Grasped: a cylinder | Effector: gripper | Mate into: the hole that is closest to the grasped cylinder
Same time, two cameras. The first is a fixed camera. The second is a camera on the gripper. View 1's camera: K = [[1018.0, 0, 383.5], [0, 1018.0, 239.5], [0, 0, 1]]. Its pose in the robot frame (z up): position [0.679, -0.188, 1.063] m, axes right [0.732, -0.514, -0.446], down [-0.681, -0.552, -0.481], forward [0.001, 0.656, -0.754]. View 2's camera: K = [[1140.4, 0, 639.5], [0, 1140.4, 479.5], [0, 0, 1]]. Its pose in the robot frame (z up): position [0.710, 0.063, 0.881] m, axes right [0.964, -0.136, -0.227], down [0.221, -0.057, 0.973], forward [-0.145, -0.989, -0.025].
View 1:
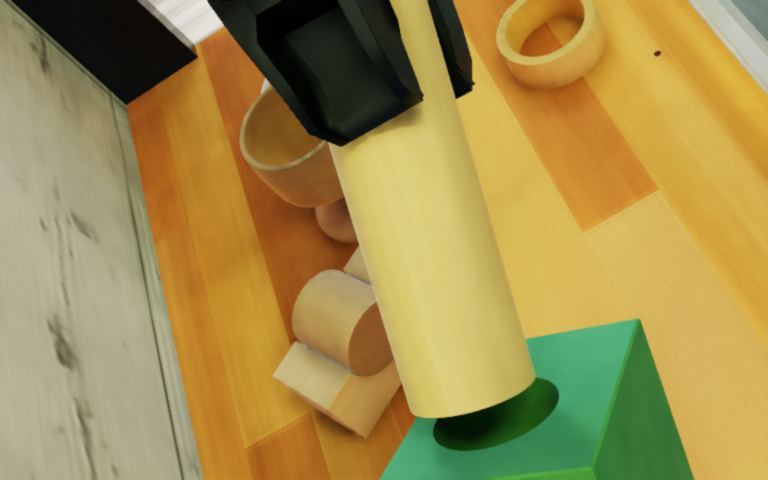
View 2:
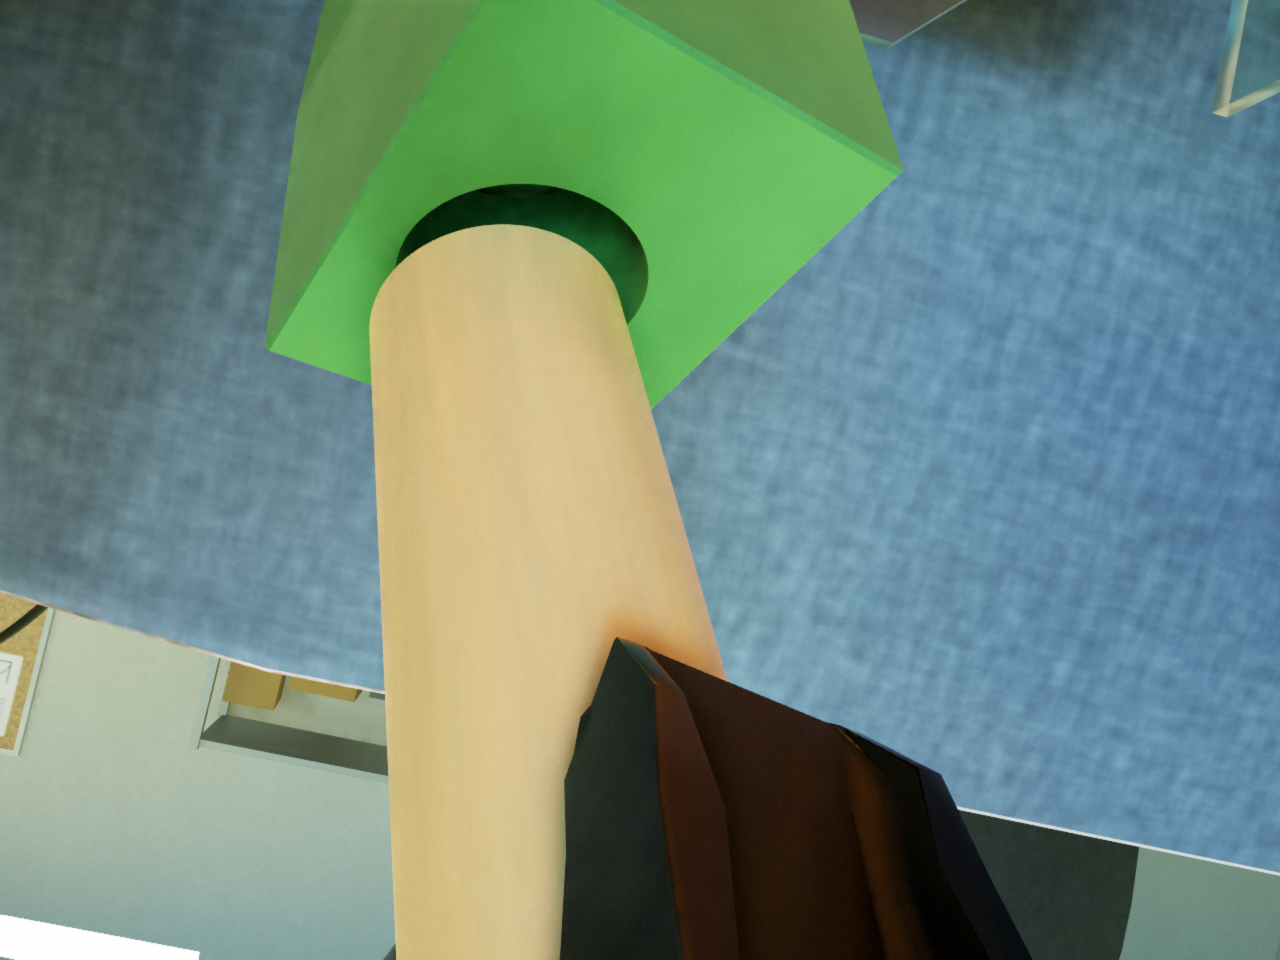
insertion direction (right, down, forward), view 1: [0.36, 0.89, 0.27]
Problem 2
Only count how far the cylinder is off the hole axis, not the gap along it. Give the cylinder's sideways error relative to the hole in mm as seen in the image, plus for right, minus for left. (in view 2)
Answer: -3.1 mm
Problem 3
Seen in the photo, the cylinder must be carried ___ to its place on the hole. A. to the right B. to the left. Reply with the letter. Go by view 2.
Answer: A
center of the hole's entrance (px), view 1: (495, 412)
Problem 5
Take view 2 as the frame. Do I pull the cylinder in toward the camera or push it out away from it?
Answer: Pull it in toward the camera, 0.7 mm.
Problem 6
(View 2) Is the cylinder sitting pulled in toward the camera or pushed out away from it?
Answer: Pushed out away from the camera, 0.7 mm.
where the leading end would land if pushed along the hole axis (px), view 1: (483, 418)
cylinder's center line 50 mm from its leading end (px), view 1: (409, 180)
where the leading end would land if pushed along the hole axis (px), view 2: (497, 286)
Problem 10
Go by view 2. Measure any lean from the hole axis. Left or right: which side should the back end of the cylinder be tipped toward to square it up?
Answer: Left
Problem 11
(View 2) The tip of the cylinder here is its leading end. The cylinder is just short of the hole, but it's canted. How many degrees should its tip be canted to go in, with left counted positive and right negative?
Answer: -5°
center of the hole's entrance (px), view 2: (523, 282)
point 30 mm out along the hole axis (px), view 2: (530, 486)
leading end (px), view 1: (472, 391)
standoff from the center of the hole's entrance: 7.1 mm
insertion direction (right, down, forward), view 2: [-0.08, -0.82, 0.57]
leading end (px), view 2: (498, 330)
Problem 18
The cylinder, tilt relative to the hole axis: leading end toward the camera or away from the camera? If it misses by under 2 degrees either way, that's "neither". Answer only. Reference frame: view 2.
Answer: away
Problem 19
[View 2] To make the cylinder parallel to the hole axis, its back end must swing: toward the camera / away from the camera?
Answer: away
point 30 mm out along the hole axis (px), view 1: (449, 296)
